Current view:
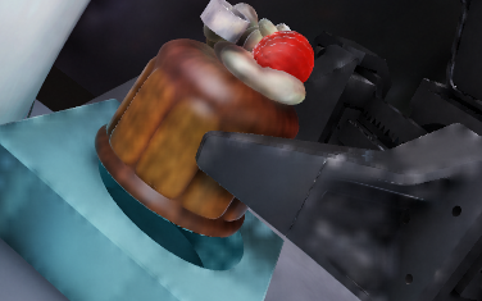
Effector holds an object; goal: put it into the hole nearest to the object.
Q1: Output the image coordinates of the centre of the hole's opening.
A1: (174, 201)
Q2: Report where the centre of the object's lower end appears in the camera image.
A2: (168, 180)
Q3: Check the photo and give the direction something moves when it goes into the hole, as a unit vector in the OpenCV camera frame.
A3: [-0.55, 0.71, 0.43]
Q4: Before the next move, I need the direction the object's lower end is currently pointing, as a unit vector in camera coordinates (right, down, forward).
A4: [-0.50, 0.76, 0.41]
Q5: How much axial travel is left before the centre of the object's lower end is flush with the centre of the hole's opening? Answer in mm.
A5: 4.3 mm
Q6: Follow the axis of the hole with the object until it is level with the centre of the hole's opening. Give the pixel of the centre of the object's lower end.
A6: (161, 188)
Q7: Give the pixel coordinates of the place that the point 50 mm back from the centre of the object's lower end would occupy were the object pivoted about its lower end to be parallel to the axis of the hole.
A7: (252, 70)
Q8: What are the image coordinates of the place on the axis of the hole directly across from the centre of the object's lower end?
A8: (180, 193)
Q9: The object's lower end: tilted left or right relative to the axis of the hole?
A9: Right
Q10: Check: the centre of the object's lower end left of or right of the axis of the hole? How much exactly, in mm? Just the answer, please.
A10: Left, 6.7 mm
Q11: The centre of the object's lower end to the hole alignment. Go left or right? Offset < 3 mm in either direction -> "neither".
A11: Right
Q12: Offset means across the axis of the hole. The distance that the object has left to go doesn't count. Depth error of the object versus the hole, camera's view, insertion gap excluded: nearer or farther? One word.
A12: farther
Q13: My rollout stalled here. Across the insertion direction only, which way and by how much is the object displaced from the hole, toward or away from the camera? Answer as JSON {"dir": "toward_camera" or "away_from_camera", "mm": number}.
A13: {"dir": "away_from_camera", "mm": 2.1}
